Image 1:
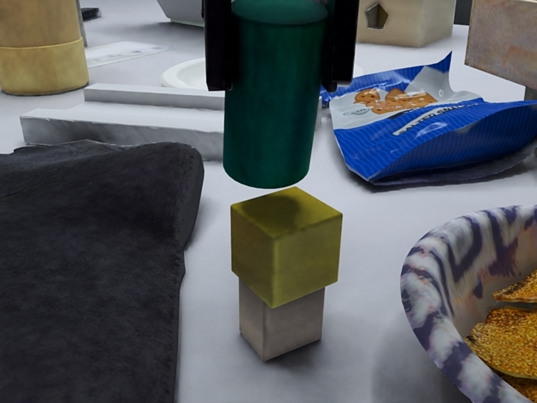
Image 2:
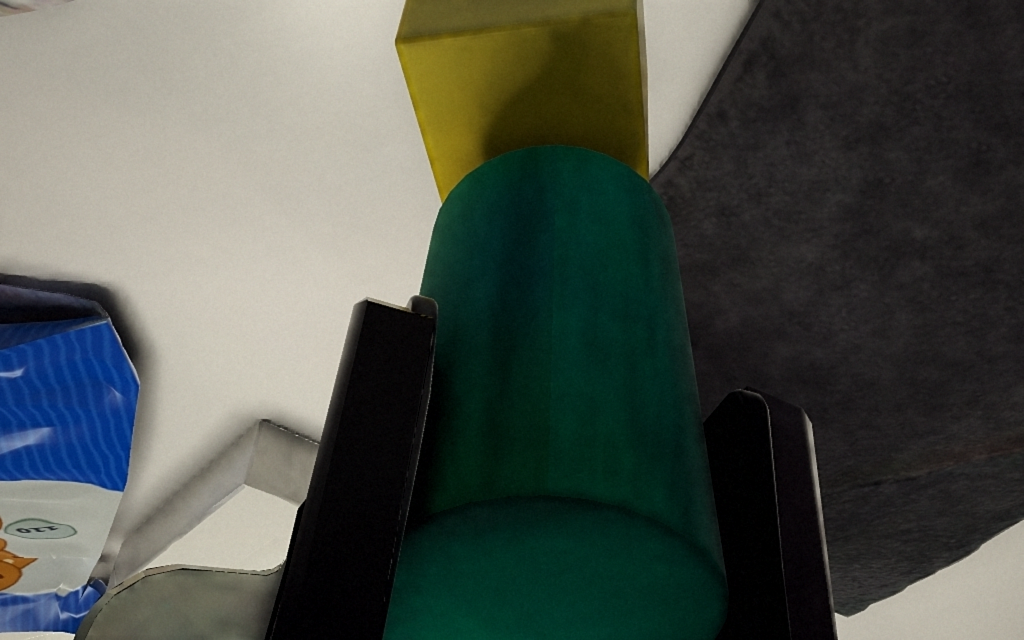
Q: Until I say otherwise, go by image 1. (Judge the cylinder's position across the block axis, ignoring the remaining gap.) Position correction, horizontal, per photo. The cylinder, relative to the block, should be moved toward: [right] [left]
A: Right
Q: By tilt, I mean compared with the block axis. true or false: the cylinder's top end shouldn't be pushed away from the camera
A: false
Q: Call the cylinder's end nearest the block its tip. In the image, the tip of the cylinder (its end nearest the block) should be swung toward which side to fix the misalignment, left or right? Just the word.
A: right
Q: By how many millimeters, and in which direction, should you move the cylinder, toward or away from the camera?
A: 6.6 mm toward the camera
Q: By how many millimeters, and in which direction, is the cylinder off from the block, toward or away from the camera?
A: 6.6 mm away from the camera
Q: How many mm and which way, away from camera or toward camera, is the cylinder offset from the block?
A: 6.6 mm away from the camera.
